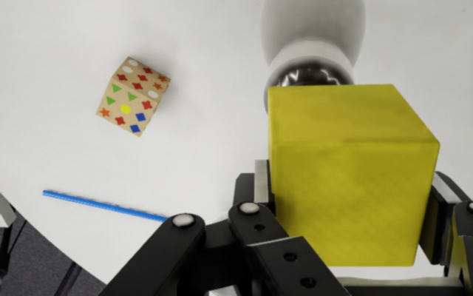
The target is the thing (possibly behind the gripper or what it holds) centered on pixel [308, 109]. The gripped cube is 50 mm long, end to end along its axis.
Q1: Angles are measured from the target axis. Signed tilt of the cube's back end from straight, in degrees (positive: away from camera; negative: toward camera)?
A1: -7°
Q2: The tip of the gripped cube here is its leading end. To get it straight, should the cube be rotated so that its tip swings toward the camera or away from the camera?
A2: Toward the camera
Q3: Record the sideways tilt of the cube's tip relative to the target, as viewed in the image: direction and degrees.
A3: Left, 7°
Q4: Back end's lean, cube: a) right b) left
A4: a
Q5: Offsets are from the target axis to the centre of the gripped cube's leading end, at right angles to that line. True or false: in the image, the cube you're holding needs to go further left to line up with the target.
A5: True
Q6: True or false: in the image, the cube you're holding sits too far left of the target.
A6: False
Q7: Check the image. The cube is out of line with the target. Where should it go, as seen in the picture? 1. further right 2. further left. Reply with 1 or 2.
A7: 2
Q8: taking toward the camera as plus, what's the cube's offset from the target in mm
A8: -4.7 mm
